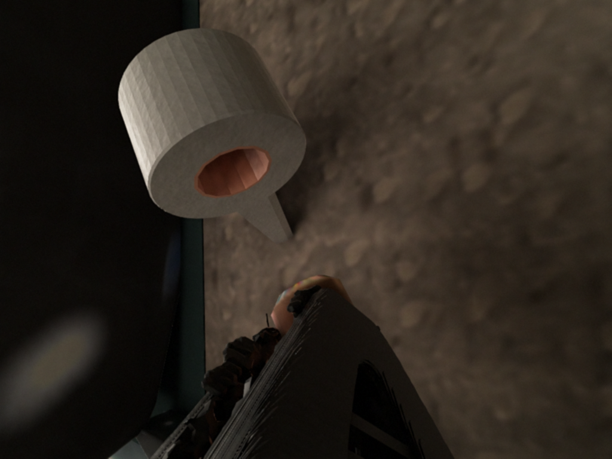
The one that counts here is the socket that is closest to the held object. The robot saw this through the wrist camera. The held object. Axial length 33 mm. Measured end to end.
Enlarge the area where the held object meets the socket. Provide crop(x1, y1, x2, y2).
crop(100, 80, 380, 360)
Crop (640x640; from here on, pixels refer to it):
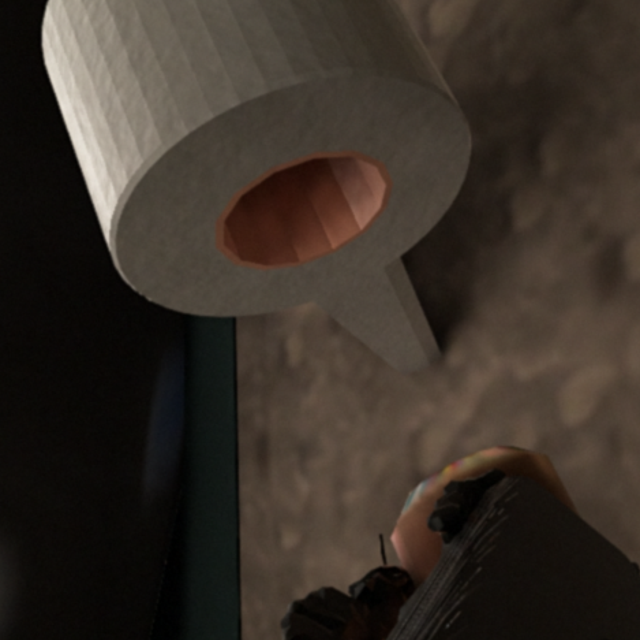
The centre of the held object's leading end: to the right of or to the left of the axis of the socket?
Right
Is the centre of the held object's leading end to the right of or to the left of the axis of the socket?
Right
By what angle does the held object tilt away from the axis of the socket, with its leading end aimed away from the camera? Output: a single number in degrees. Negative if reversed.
4.8
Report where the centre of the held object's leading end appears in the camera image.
[462, 477]
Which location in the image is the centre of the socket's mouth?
[306, 214]
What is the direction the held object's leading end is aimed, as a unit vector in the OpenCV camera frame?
[-0.43, -0.80, 0.42]
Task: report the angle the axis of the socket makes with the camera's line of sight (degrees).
57.2
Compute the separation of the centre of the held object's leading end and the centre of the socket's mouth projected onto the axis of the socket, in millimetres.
33
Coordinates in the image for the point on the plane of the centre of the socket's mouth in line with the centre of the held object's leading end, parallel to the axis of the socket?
[332, 203]
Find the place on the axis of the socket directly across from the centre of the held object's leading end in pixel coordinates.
[433, 491]
